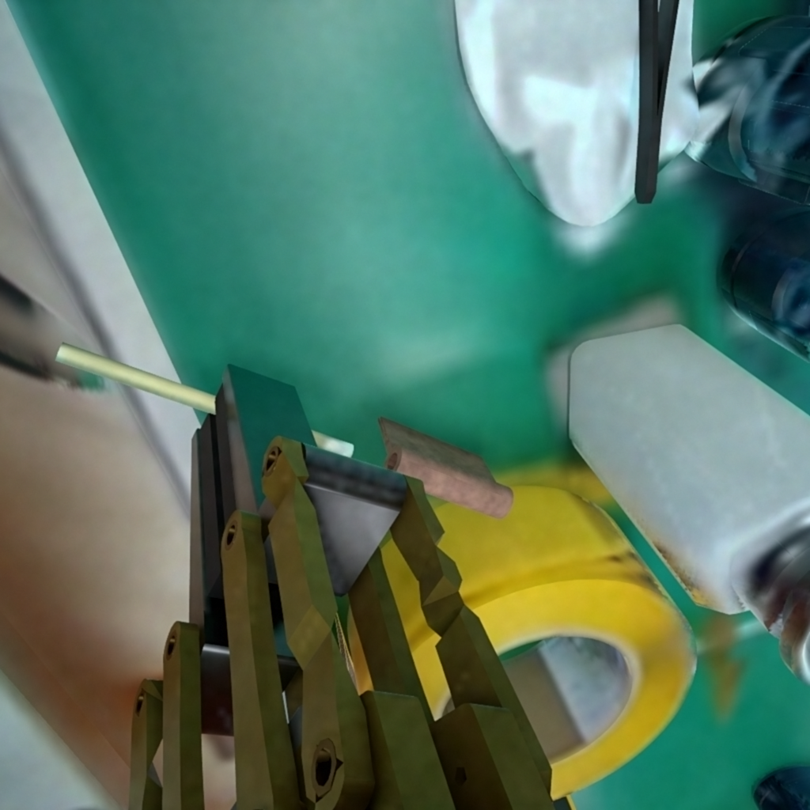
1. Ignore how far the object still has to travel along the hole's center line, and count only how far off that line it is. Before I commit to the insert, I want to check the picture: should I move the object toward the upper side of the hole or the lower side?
Move it toward the upper side in the picture.
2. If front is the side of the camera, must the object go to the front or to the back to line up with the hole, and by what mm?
To the front, 2.6 mm.
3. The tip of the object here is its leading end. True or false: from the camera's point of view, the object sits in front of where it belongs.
False
